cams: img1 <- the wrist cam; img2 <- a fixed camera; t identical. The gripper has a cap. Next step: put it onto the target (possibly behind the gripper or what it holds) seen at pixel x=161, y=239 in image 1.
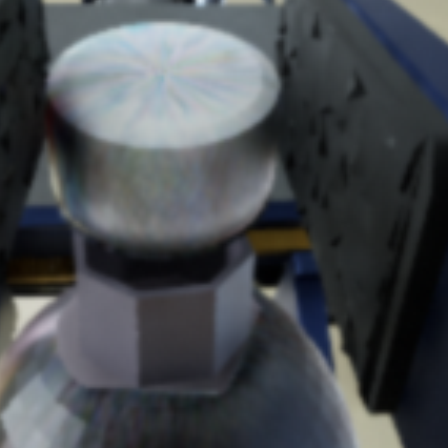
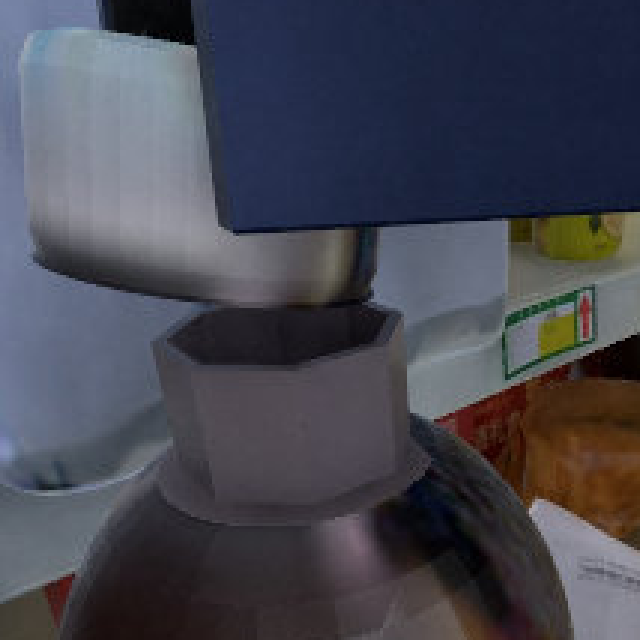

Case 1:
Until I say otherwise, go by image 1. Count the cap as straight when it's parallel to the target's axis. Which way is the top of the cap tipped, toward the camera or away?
toward

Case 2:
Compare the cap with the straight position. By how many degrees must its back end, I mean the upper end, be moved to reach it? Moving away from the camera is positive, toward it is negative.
+12°

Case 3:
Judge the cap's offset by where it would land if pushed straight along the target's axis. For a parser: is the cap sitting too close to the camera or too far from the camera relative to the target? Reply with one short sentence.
It is too far from the camera.

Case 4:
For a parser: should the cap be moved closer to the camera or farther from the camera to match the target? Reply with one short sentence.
It should be moved closer to the camera.
